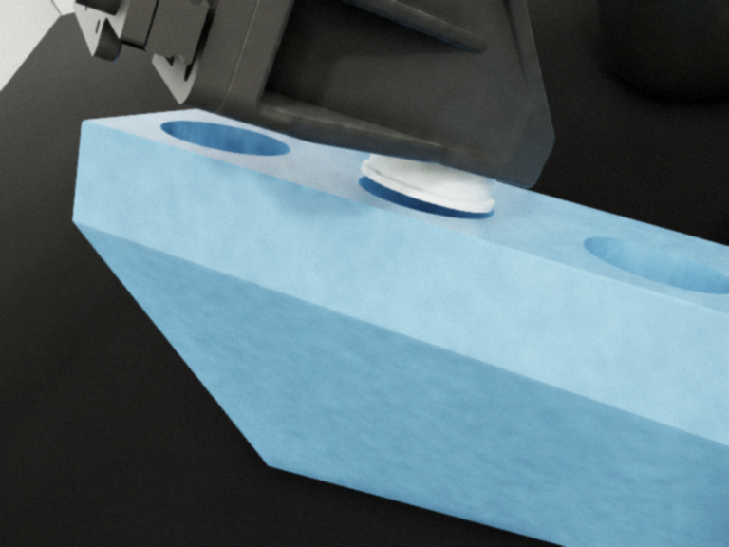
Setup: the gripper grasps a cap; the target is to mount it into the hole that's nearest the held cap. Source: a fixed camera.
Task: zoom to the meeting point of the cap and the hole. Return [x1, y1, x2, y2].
[300, 60, 540, 300]
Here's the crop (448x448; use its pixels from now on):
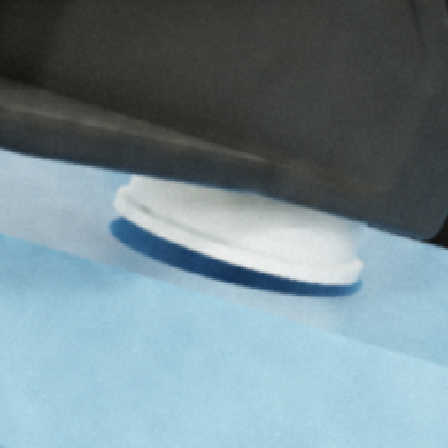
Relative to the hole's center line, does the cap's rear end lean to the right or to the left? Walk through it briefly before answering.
Leading end at (236, 239)
10 mm back along its center line: (260, 162)
If it were straight, that would be at (255, 161)
The difference has a component of 5.4 px to the right
At about 8.12 px/mm, that's 5.4 / 8.12 = 0.7 mm
Its rear end leans asin(0.7 / 10) = 4° that way, so its leading end points to the left
Final answer: Right
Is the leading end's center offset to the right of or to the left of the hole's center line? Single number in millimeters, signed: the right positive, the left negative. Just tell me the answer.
-0.4
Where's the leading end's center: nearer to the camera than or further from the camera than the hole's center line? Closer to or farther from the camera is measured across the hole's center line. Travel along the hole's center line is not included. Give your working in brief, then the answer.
Leading end at (236, 239), hole at (235, 253)
Gap along the axis ≈ 3.7 mm
Pushed straight in, it lands at (229, 267)
Its miss has a component of 14.8 px nearer to the camera
Scale that way ≈ 1.7 px/mm
Offset = 14.8 / 1.7 = 8.7 mm
Final answer: Nearer
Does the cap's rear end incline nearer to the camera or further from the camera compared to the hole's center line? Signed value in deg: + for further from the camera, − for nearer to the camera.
2
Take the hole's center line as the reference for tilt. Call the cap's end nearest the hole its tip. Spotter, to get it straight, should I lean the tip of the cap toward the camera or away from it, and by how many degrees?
Away from the camera, 2°
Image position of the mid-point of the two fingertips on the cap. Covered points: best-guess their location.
(376, 144)
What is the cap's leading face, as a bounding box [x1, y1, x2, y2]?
[113, 197, 357, 285]
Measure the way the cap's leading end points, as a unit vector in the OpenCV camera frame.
[-0.28, 0.91, 0.30]
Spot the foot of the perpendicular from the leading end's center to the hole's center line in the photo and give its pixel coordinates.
(242, 226)
